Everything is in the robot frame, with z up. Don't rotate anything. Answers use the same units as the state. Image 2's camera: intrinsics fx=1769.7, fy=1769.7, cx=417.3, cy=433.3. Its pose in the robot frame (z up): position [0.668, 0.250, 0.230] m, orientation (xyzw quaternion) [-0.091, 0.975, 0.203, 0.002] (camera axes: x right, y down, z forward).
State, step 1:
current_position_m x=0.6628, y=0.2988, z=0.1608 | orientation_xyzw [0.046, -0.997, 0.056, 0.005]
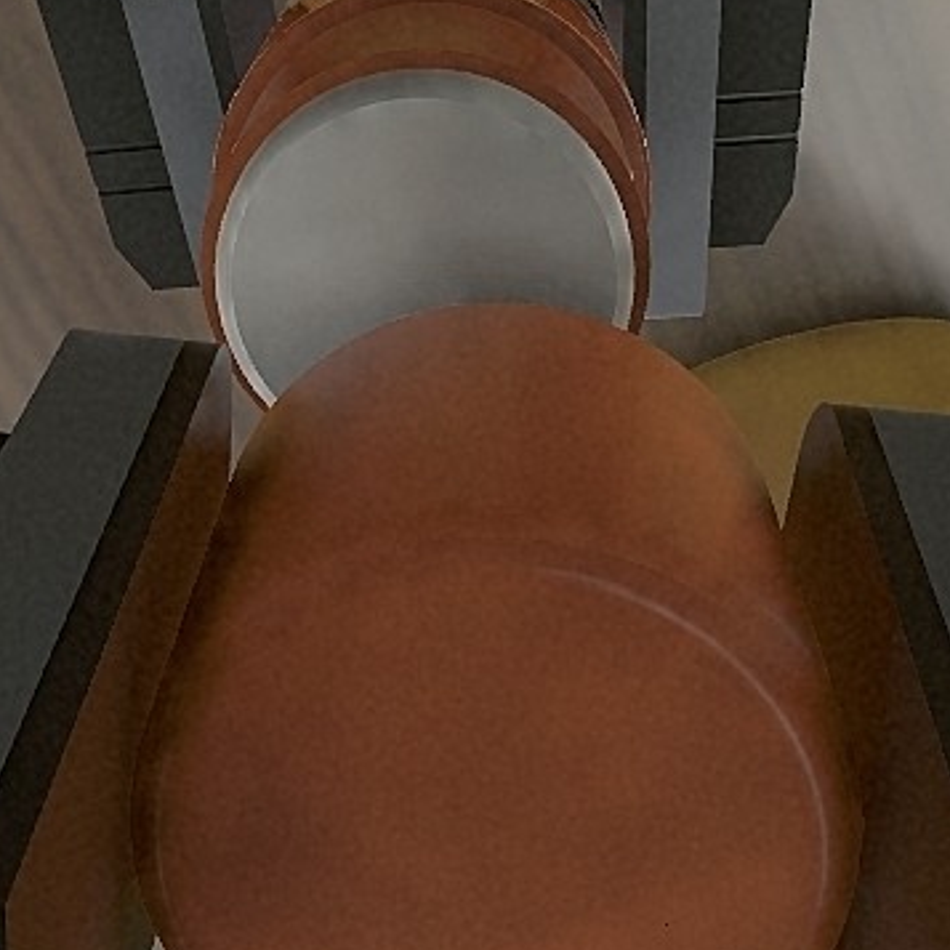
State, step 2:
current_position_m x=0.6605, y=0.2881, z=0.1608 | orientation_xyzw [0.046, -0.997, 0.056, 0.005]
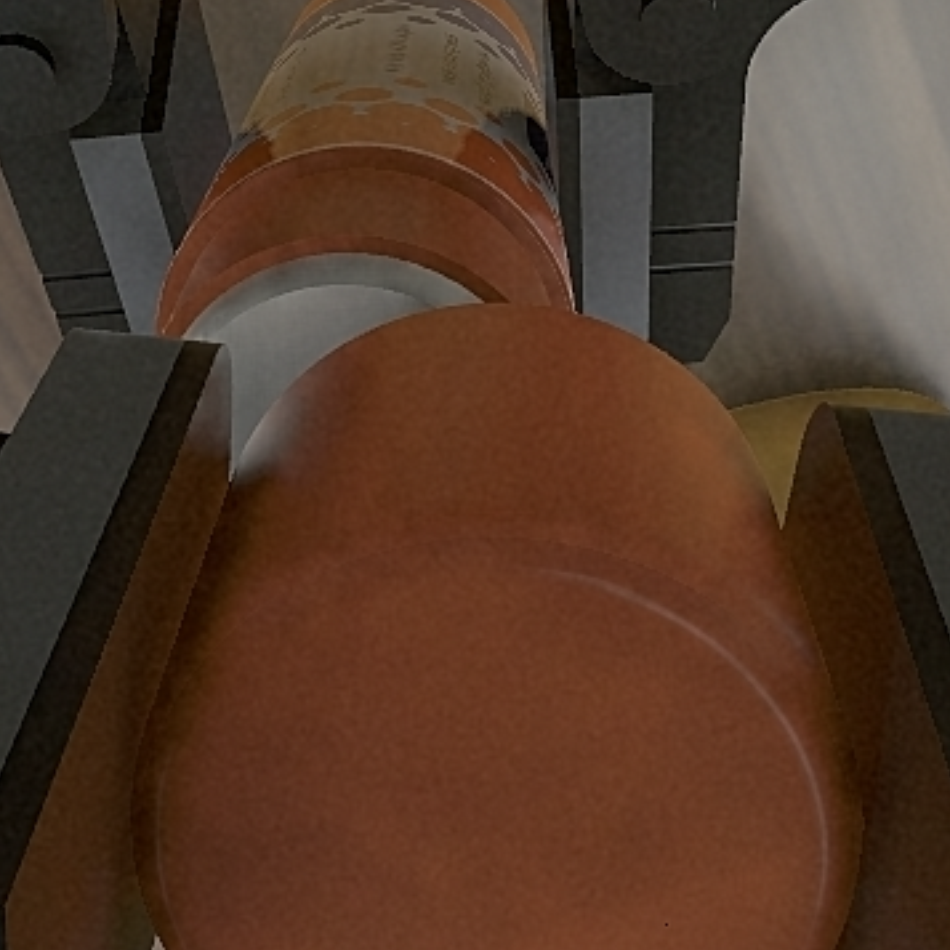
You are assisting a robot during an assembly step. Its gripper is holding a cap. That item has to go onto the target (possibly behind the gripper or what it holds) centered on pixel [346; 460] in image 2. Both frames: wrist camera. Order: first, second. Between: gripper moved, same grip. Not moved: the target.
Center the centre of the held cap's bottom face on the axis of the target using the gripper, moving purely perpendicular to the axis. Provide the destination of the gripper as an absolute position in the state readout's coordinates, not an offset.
x=0.6687, y=0.2897, z=0.1608
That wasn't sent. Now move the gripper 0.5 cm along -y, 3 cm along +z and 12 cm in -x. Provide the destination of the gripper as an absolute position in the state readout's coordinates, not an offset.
x=0.5405, y=0.2831, z=0.1908
